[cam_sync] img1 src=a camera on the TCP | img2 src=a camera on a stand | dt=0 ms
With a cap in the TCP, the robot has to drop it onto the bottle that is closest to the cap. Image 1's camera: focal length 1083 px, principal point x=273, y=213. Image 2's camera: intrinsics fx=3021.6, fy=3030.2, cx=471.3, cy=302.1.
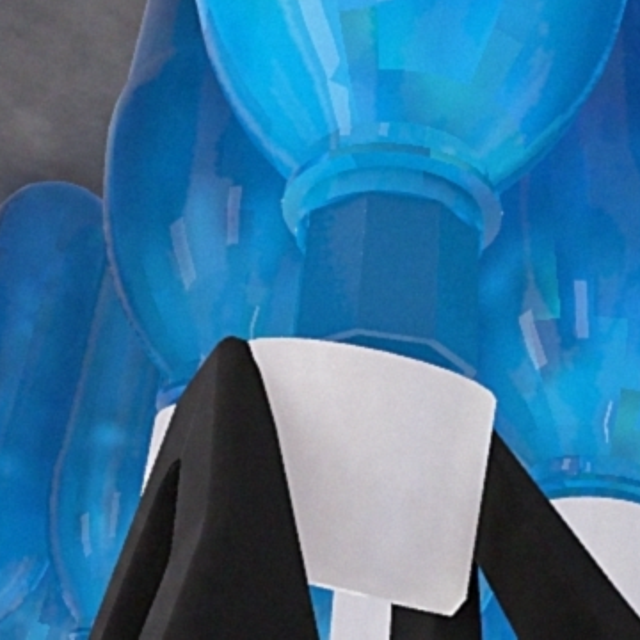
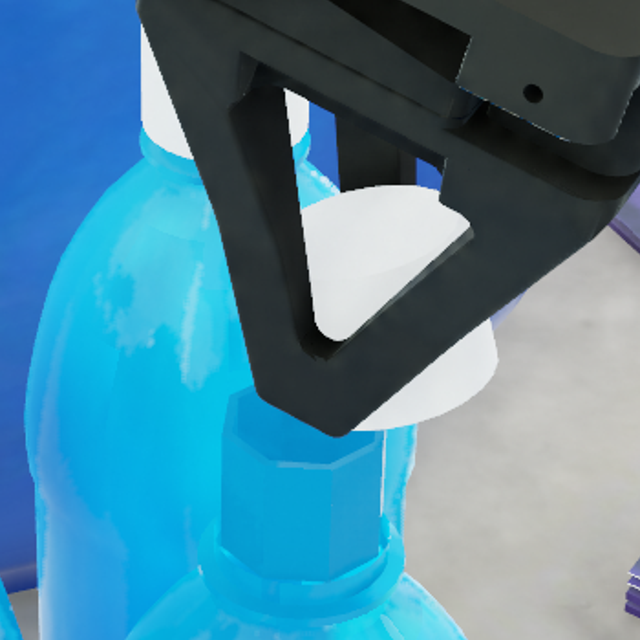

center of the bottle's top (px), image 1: x=379, y=373
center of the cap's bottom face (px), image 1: x=365, y=377
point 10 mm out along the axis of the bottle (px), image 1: x=374, y=445
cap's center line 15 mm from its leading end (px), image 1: x=340, y=504
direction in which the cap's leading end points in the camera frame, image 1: [0.22, -0.92, 0.32]
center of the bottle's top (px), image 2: x=305, y=420
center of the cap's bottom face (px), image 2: x=395, y=375
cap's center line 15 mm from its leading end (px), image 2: x=374, y=286
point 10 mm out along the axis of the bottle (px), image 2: x=307, y=364
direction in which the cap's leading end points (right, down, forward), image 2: [0.19, 0.87, 0.46]
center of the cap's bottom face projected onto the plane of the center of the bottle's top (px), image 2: x=393, y=412
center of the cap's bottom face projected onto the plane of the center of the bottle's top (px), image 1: x=369, y=326
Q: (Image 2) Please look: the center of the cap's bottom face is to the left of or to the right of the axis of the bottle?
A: right
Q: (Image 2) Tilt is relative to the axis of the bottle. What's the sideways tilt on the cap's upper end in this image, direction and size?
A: Left, 14°
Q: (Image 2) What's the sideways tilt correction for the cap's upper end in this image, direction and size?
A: Right, 14°
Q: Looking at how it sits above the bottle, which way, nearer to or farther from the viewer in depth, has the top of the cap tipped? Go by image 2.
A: Away from the viewer
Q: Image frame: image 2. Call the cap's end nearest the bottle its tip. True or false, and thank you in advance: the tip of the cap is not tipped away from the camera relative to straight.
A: True
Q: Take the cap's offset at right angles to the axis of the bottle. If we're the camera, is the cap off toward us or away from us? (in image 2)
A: away from us
